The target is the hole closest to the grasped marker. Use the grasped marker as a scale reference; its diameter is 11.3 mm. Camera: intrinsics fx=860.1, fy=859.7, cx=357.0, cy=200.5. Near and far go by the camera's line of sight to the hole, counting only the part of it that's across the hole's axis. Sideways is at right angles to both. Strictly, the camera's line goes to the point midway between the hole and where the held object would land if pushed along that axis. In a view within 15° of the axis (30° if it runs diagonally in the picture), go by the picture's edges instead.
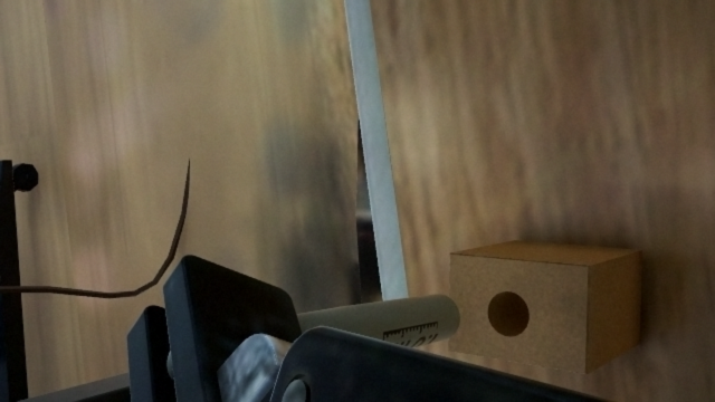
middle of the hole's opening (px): x=508, y=314
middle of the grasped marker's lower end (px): x=439, y=317
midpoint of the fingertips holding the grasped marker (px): x=207, y=311
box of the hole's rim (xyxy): [487, 291, 529, 336]
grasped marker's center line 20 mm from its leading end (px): x=398, y=324
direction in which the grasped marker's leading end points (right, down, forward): [0.53, 0.03, 0.85]
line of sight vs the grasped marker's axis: 27°
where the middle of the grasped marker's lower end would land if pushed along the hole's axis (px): x=495, y=299
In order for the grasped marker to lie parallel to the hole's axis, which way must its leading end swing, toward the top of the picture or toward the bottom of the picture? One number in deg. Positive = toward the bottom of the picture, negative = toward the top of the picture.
-3
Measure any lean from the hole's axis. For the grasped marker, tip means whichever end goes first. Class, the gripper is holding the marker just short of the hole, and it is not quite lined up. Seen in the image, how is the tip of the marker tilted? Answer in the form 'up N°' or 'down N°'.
down 3°
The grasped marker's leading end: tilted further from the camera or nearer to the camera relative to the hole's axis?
further
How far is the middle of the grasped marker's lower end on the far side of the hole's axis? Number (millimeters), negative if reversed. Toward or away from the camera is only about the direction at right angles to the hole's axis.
2.1
